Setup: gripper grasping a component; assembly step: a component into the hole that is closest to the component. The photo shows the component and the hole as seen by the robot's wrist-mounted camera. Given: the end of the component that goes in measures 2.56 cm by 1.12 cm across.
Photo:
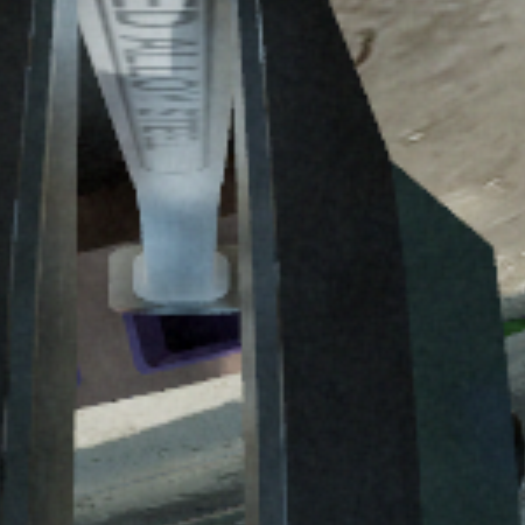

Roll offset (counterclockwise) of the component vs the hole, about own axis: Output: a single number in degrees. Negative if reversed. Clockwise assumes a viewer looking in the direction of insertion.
-13.4
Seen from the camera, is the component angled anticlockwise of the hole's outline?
No
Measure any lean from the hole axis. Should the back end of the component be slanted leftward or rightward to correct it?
It should be slanted leftward.
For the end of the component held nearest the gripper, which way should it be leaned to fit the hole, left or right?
left
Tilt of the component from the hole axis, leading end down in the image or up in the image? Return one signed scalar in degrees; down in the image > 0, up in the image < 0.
7.3
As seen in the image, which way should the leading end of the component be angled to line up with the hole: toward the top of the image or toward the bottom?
top
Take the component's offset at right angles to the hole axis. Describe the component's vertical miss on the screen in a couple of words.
Too far up
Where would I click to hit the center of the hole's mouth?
(204, 322)
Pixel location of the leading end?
(182, 285)
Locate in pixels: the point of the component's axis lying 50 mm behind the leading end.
(179, 258)
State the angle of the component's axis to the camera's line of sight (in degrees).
4.7°
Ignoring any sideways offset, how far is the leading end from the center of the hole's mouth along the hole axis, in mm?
Unclear when looking along the axis: about 0 to 26 mm. A look from the side would help.
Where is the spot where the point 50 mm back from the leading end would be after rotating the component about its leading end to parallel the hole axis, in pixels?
(134, 301)
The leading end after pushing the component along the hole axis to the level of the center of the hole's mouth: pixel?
(197, 281)
